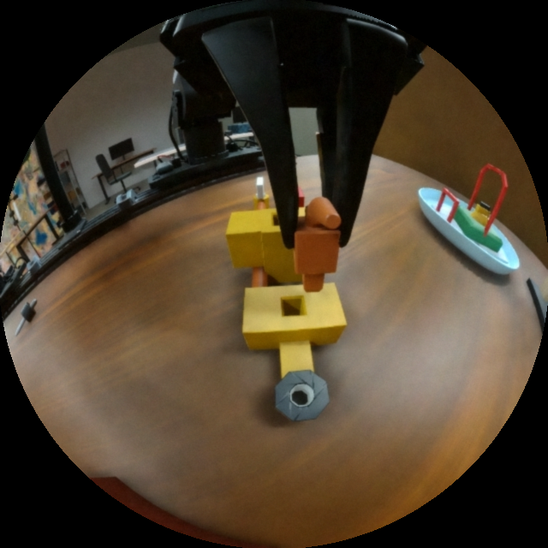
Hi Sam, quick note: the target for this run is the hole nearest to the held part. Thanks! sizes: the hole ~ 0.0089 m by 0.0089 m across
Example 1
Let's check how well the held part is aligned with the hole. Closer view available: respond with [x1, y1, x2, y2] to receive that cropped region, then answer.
[250, 220, 370, 340]
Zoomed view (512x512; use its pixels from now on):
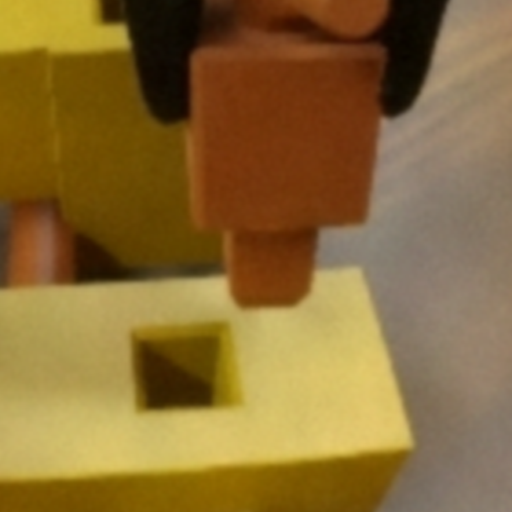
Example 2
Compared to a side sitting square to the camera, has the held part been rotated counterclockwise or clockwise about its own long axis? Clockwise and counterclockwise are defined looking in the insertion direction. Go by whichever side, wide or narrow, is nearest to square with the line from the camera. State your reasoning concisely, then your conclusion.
Across its lower end, its midline runs from (231, 292) to (297, 289)
Square to the camera, that would run from (231, 288) to (297, 293)
So it's rolled about 9° counterclockwise
Answer: counterclockwise
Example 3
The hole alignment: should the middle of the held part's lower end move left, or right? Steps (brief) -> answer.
Lower end at (264, 290), hole at (185, 366)
Gap along the axis ≈ 6.4 mm
Pushed straight in, it lands at (257, 329)
Its miss has a component of 66.8 px right
Scale that way ≈ 9.49 px/mm
Offset = 66.8 / 9.49 = 7.0 mm
Answer: left
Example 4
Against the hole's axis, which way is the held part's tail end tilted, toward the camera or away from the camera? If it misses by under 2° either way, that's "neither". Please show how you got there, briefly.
Lower end at (264, 290)
20 mm back along its center line: (274, 117)
If it were straight, that would be at (289, 138)
The difference has a component of 21.0 px away from the camera
At about 7.3 px/mm, that's 21.0 / 7.3 = 2.9 mm
Its tail end leans asin(2.9 / 20) = 8° that way, so its lower end points toward the camera
Answer: away
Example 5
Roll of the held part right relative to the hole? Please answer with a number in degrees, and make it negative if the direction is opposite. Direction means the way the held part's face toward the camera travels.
-4
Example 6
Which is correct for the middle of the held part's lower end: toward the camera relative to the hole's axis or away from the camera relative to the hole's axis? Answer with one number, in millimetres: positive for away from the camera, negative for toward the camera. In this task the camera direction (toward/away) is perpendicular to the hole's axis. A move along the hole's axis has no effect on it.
6.0
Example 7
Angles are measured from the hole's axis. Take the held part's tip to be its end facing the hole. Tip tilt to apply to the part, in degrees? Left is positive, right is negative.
+4°
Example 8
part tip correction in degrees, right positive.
-4
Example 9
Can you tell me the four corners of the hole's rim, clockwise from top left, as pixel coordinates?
(135, 331), (225, 326), (237, 402), (141, 409)
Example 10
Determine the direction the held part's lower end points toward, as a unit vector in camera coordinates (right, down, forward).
[0.08, 0.79, 0.60]
